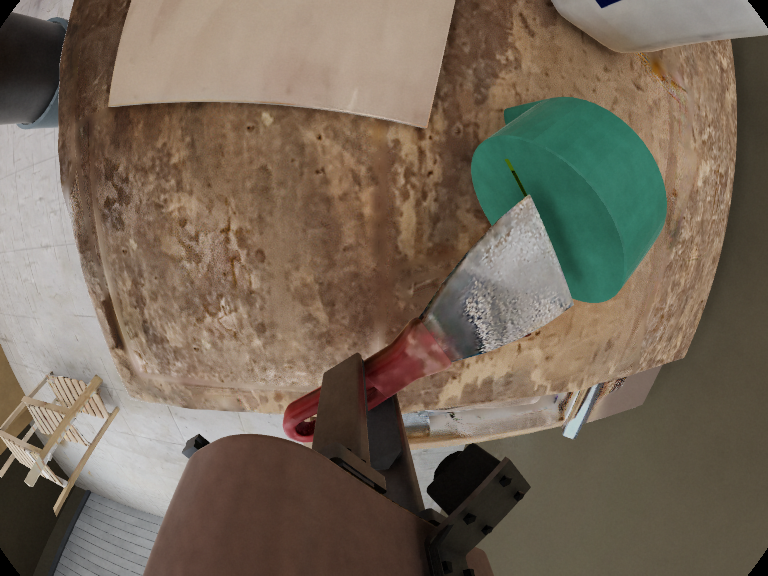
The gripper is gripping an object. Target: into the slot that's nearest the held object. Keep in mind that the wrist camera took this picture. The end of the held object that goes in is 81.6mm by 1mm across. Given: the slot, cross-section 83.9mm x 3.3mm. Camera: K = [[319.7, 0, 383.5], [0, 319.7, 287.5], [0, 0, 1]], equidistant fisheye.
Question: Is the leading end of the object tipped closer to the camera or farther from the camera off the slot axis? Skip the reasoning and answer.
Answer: Closer
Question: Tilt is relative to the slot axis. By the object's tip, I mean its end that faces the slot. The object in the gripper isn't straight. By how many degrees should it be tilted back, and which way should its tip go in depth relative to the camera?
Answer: 7°, tip away from the camera
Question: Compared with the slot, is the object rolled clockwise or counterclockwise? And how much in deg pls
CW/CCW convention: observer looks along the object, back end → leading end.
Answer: Counterclockwise, 1°
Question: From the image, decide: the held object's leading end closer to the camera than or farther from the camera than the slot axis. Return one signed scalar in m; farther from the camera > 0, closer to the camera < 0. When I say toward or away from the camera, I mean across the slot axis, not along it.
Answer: -0.0146
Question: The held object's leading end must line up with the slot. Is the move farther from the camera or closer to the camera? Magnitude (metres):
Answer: Farther, 0.0146 m
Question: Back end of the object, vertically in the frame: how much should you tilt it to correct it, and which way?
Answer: 7°, down
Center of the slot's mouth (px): (540,226)
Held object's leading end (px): (555,254)
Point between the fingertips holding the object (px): (360,385)
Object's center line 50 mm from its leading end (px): (489,304)
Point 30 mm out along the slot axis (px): (510,255)
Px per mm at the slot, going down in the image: 1.5
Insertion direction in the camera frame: [0.77, -0.64, 0.04]
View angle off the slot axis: 59°
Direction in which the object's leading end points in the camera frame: [0.81, -0.57, -0.11]
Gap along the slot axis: 0.0141 m
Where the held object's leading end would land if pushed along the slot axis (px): (569,240)
